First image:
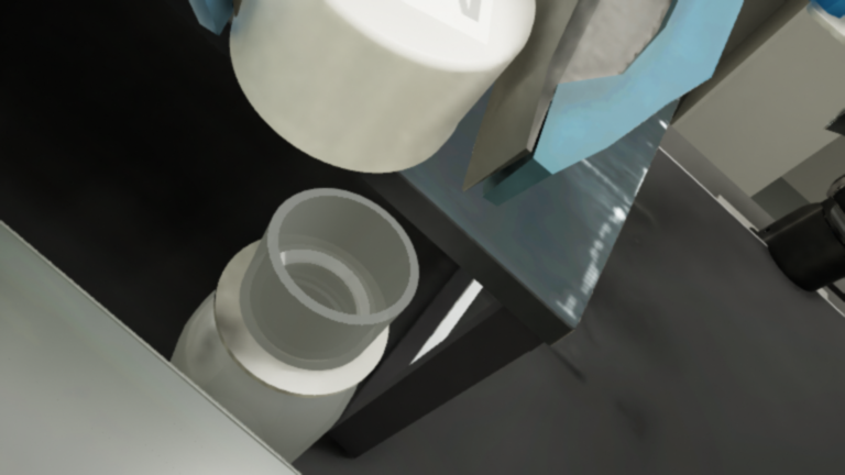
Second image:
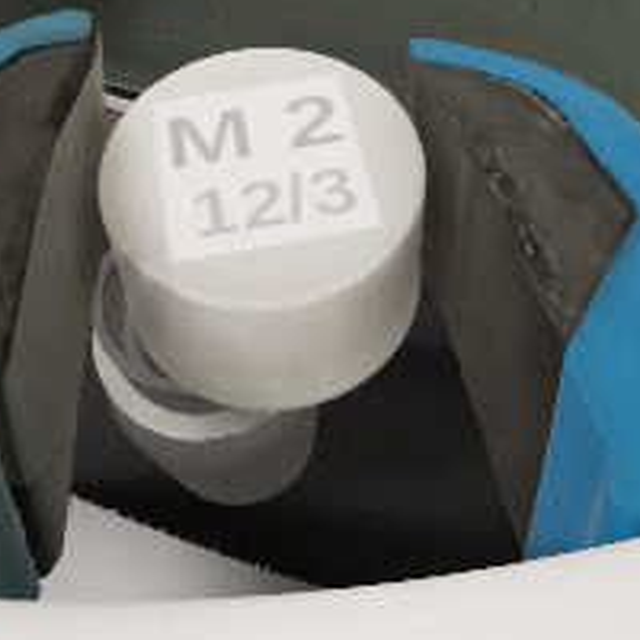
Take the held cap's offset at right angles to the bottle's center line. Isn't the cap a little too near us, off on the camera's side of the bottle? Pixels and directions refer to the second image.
Yes
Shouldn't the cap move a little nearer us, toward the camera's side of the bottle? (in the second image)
No
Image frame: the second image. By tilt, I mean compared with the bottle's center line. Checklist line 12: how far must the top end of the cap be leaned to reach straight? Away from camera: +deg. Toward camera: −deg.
-13°
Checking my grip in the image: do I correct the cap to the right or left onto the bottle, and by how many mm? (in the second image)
Left, 14.4 mm
